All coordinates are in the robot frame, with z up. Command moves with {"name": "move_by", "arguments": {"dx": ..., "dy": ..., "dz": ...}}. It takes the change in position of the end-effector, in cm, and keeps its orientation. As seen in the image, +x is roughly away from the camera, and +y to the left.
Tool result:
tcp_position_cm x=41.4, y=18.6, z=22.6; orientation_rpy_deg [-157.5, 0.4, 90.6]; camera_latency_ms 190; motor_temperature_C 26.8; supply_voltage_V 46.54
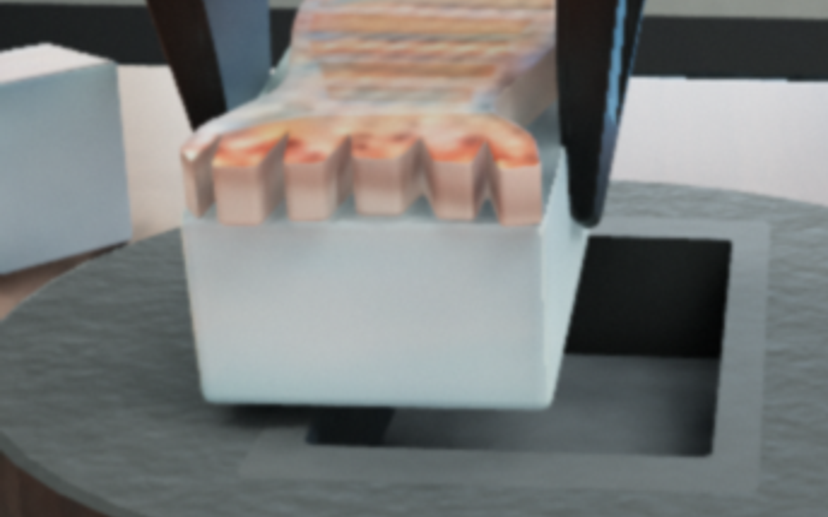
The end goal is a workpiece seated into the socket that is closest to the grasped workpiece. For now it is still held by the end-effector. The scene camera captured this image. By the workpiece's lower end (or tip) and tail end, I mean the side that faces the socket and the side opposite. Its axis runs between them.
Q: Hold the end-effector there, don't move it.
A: {"name": "move_by", "arguments": {"dx": 0.0, "dy": 0.0, "dz": 0.0}}
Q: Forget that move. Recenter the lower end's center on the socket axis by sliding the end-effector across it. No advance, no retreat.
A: {"name": "move_by", "arguments": {"dx": -0.1, "dy": -1.4, "dz": 0.0}}
